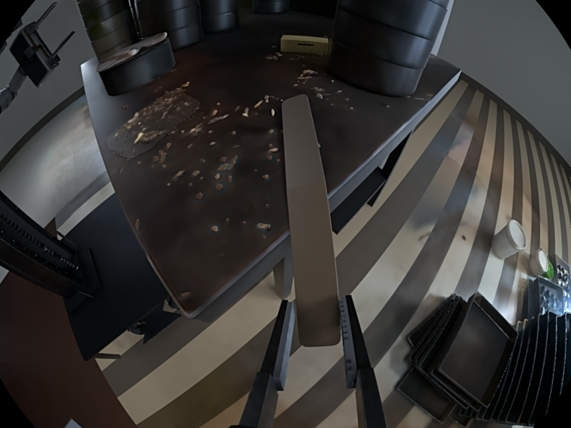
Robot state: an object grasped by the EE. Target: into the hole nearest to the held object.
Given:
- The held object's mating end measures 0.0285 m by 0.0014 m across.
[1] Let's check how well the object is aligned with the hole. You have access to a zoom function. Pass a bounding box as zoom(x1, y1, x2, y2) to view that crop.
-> zoom(220, 0, 410, 190)
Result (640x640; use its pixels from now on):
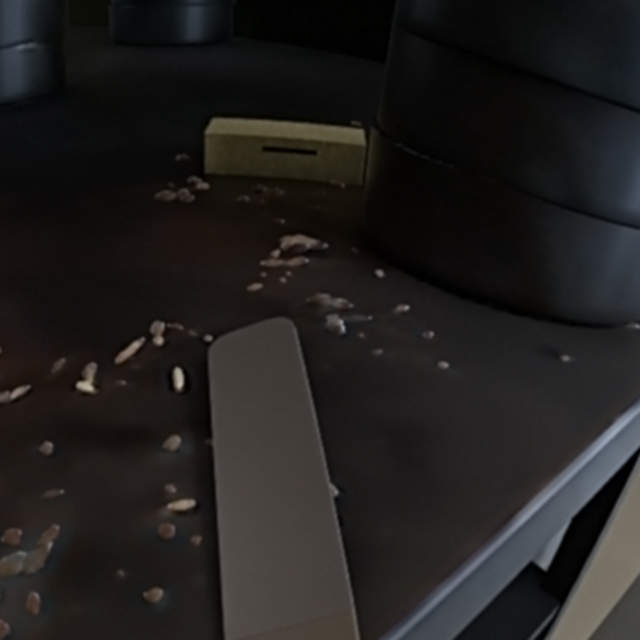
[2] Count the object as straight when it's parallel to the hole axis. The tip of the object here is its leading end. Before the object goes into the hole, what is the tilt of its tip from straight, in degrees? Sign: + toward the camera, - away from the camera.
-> +4°
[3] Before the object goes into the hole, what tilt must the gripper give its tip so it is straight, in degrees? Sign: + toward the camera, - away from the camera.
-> -4°
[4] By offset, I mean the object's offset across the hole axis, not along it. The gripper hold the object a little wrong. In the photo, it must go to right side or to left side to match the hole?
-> Right side
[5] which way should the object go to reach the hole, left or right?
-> right
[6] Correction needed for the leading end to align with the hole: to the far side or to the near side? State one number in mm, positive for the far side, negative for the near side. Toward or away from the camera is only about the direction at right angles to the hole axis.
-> 2.0
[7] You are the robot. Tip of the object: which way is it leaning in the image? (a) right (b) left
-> b
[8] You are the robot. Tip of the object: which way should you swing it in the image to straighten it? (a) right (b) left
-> a
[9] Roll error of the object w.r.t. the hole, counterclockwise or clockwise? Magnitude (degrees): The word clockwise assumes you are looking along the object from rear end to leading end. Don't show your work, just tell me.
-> counterclockwise, 23°
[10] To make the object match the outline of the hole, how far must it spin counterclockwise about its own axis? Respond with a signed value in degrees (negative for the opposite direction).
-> -23
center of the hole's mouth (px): (289, 150)
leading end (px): (249, 327)
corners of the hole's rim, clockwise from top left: (262, 146), (317, 150), (316, 155), (261, 151)
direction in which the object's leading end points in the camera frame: [-0.05, -0.90, 0.44]
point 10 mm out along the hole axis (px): (288, 155)
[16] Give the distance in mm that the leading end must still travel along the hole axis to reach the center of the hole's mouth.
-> Unclear at this size: probably 185 to 232 mm. A closer look would settle it.
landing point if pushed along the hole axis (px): (285, 146)
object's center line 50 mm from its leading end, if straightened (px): (232, 415)
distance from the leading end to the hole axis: 3.5 mm
